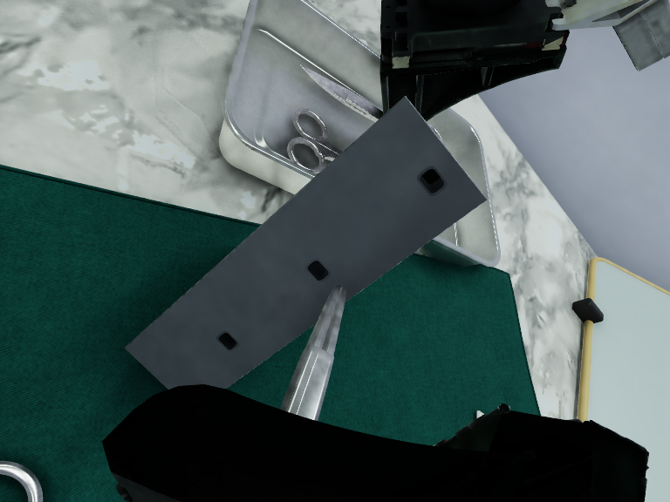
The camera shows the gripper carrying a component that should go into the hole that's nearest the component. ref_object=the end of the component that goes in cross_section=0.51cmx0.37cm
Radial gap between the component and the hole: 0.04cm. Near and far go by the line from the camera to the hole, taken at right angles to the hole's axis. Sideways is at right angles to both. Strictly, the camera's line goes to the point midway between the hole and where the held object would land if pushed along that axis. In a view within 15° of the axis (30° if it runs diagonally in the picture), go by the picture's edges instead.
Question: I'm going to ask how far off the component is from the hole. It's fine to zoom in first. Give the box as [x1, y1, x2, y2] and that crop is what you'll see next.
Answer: [240, 230, 420, 410]
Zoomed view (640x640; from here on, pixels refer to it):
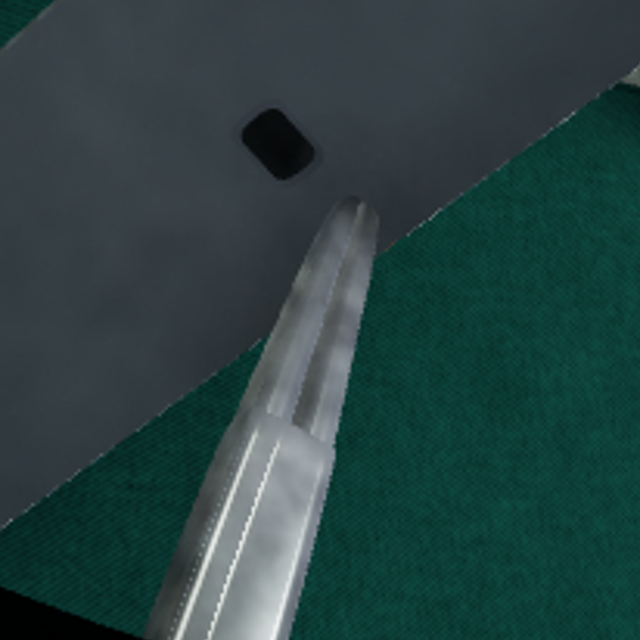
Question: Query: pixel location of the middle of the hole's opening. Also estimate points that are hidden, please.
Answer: [277, 144]
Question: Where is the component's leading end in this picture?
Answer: [358, 204]
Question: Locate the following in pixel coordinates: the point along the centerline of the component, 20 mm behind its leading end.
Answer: [277, 444]
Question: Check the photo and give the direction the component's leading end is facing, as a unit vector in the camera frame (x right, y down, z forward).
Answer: [0.25, -0.65, 0.71]
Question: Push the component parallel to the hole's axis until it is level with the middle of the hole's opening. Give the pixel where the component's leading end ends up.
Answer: [388, 120]
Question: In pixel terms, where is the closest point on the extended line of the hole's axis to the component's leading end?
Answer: [232, 230]
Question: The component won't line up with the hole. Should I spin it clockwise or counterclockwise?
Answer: Spin it 16° clockwise.
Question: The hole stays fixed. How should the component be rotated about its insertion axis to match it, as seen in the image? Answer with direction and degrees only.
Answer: clockwise 16 degrees
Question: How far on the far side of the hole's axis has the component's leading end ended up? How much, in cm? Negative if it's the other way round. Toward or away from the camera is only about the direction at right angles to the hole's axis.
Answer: -0.59
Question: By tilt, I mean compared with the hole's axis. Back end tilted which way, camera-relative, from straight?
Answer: Away from the camera.
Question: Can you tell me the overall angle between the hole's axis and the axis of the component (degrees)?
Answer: 22
